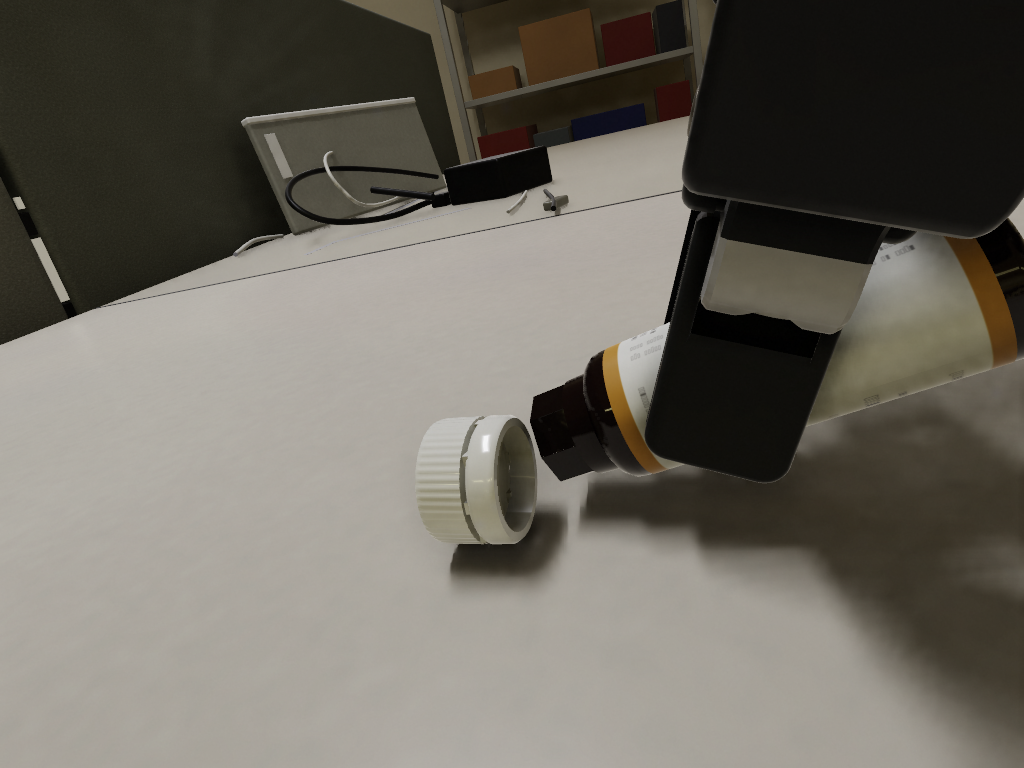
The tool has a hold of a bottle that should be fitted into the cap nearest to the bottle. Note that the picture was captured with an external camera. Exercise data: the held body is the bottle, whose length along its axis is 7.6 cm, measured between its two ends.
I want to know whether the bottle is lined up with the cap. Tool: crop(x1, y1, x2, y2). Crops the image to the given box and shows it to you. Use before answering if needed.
crop(414, 30, 1024, 640)
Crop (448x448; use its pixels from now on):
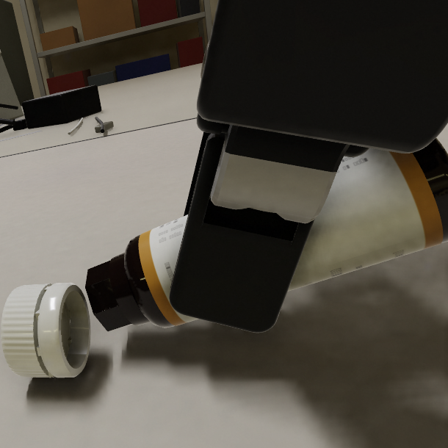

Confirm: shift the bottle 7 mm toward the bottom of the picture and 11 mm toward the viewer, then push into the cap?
No. Tilt the bottle's back end 15.3 deg toward the bottom of the picture and 6.7 deg away from the viewer, pivoting on its leading end. Then make that move, and guide it straight in.

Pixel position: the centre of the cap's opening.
[75, 329]

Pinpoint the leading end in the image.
[102, 299]

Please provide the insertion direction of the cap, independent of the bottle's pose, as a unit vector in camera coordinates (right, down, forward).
[-0.93, 0.08, 0.36]

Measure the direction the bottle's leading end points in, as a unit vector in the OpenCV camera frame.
[-0.84, 0.35, 0.42]

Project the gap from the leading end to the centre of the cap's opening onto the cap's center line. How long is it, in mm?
4 mm

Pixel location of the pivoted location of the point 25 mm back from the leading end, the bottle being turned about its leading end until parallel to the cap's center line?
[201, 294]

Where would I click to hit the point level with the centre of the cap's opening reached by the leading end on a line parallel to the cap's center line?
[89, 300]
